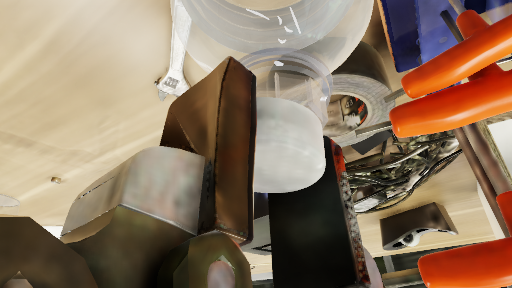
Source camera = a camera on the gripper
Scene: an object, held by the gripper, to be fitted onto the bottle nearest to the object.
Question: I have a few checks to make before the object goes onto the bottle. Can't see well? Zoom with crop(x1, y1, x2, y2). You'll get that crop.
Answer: crop(190, 20, 420, 250)
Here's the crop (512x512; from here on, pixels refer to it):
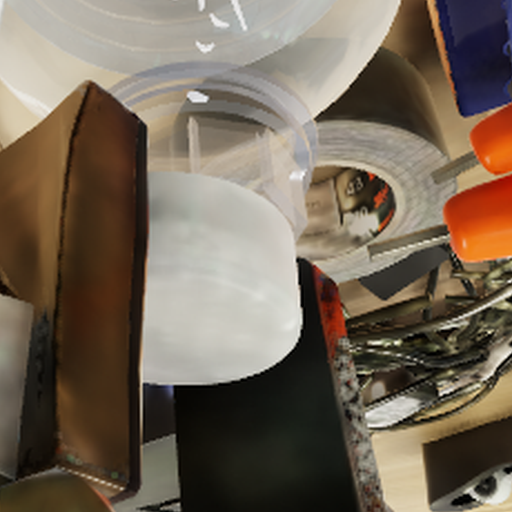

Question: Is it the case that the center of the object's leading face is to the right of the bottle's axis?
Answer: No

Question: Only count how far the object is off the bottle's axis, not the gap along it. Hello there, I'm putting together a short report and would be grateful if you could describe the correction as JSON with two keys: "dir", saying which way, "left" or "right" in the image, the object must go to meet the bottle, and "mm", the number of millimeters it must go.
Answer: {"dir": "right", "mm": 4}

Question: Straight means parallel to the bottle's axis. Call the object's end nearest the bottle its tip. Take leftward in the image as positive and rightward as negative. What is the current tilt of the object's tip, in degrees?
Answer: -5°

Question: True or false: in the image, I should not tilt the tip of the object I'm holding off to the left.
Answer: False

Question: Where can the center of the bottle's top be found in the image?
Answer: x=207, y=235

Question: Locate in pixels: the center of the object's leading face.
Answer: x=171, y=248

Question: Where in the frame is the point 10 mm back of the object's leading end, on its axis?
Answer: x=165, y=328

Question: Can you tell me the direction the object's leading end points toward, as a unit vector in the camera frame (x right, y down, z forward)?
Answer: [0.08, -0.85, 0.52]

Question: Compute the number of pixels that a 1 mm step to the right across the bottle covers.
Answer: 8.9

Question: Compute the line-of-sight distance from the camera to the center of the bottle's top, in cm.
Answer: 8.1 cm

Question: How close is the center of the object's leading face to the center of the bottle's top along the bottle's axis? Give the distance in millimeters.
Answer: 2 mm

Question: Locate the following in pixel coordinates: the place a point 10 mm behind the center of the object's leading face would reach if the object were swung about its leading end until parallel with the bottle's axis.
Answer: x=174, y=328

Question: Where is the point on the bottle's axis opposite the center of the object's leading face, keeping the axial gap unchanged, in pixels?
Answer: x=208, y=248

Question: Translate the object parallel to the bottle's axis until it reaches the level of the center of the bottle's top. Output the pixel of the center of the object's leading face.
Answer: x=170, y=235
